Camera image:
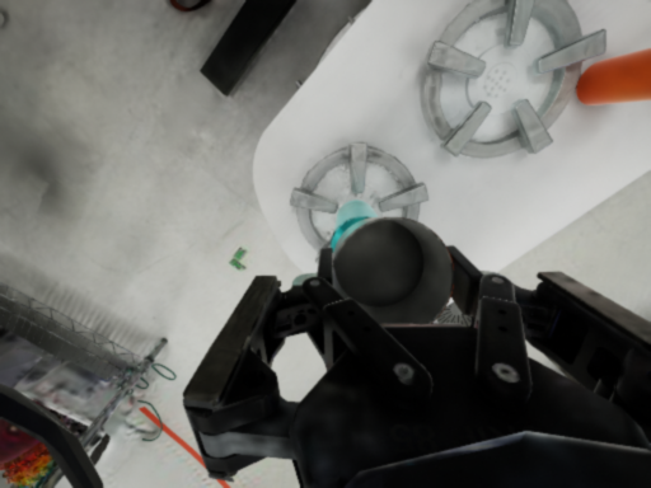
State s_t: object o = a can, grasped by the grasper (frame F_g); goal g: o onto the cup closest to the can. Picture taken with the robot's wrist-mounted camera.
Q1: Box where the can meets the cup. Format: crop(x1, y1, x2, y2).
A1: crop(270, 170, 470, 370)
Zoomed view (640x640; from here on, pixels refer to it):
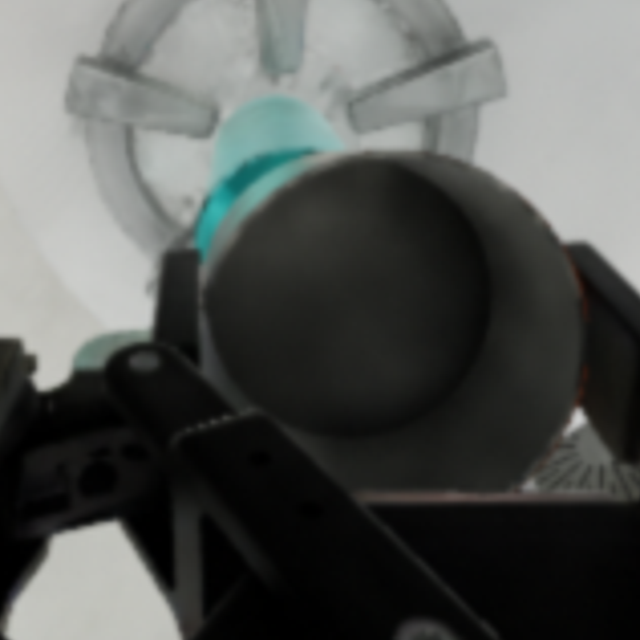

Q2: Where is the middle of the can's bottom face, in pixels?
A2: [342, 293]

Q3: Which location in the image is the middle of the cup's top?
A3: [294, 245]

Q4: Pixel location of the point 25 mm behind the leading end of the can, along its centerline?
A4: [360, 313]

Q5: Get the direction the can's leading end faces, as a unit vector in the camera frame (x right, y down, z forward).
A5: [0.04, -0.10, 0.99]

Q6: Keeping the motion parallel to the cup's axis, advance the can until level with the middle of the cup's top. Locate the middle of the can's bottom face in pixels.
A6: [335, 269]

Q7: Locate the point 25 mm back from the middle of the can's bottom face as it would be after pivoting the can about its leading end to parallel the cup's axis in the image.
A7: [359, 351]

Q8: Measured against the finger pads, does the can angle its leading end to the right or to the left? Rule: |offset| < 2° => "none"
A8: none

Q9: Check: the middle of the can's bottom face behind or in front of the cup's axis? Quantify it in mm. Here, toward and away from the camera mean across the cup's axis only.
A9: 8.7 mm behind

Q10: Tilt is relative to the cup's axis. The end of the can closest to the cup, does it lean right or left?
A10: It leans left.

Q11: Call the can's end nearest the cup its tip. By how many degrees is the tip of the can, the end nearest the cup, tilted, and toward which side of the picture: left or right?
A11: 4.6° to the left

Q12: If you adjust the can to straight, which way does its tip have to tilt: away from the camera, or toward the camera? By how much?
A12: Toward the camera, 17.9 degrees

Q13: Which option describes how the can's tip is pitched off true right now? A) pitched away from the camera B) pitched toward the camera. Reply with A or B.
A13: A

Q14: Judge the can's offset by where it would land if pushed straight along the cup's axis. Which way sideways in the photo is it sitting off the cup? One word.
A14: right
